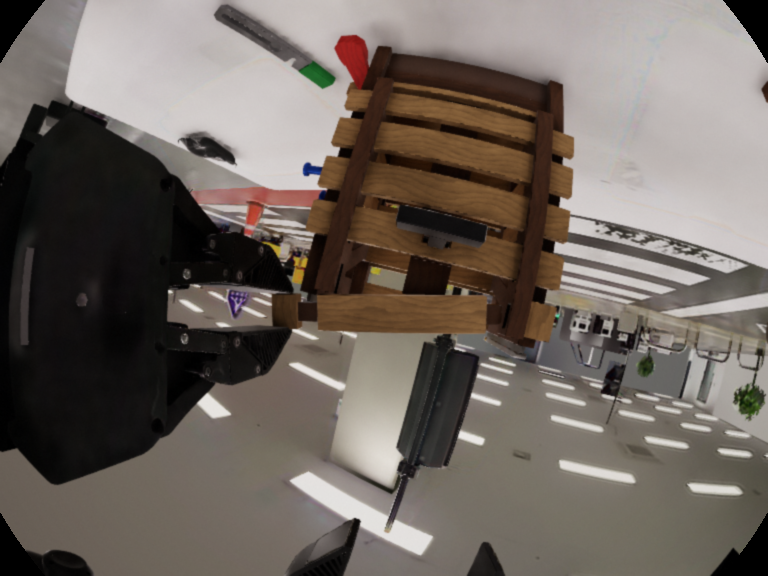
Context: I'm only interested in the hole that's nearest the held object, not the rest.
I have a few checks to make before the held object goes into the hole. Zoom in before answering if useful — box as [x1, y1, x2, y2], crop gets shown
[430, 240, 530, 340]
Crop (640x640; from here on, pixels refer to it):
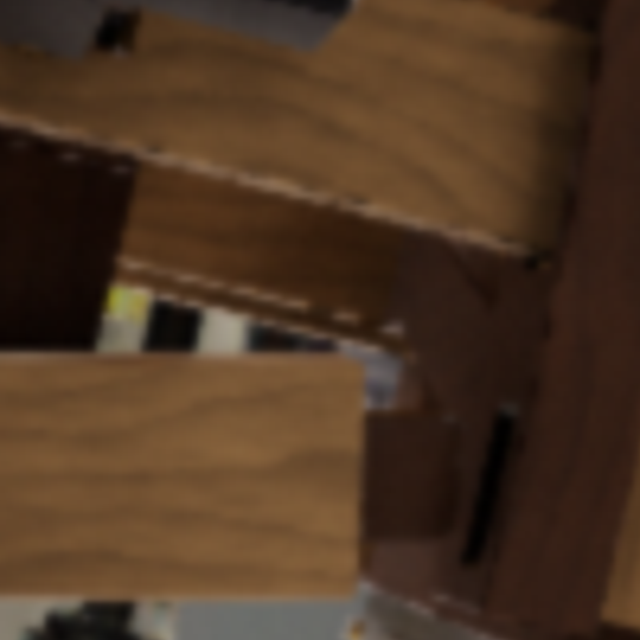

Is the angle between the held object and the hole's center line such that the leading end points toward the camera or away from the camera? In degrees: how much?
away, 1°

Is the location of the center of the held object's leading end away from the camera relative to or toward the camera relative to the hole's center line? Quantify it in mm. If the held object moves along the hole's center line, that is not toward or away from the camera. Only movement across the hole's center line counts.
Unclear from this view: probably between 8.0 mm toward and 2.0 mm away. A closer look or another angle would help.

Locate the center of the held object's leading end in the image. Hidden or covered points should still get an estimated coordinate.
(455, 474)

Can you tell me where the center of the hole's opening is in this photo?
(489, 486)

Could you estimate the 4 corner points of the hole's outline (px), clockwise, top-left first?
(498, 411), (515, 411), (478, 563), (463, 559)

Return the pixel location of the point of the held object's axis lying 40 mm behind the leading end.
(37, 473)

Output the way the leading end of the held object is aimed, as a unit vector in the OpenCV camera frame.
[0.99, 0.01, -0.11]

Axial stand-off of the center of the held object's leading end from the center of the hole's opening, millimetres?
3.6 mm

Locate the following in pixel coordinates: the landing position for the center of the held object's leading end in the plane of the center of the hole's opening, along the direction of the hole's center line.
(490, 483)

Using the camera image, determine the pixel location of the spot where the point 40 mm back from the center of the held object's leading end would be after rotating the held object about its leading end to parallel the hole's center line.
(50, 375)

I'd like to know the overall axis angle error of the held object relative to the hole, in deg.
13°
